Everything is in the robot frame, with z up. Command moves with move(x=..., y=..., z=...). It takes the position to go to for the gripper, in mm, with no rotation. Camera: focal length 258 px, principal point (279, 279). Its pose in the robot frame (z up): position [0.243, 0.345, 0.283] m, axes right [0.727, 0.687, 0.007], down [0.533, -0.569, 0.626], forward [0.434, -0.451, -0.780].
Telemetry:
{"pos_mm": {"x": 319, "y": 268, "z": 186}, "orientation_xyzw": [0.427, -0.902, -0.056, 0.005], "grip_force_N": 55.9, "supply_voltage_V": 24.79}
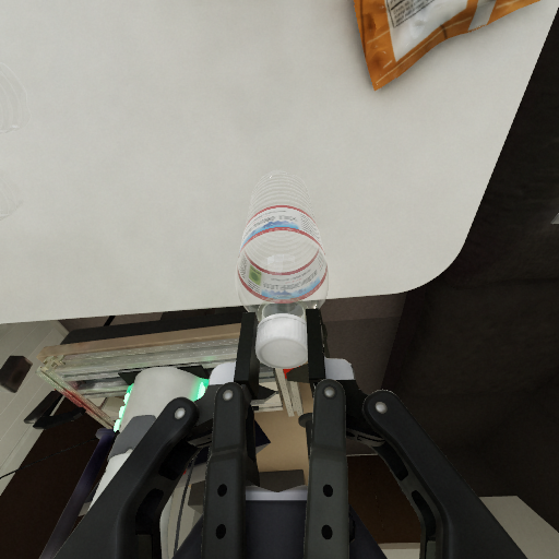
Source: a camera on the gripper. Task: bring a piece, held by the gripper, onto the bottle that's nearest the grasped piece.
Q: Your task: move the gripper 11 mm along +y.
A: move(x=319, y=279, z=186)
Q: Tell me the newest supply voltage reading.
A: 24.79 V
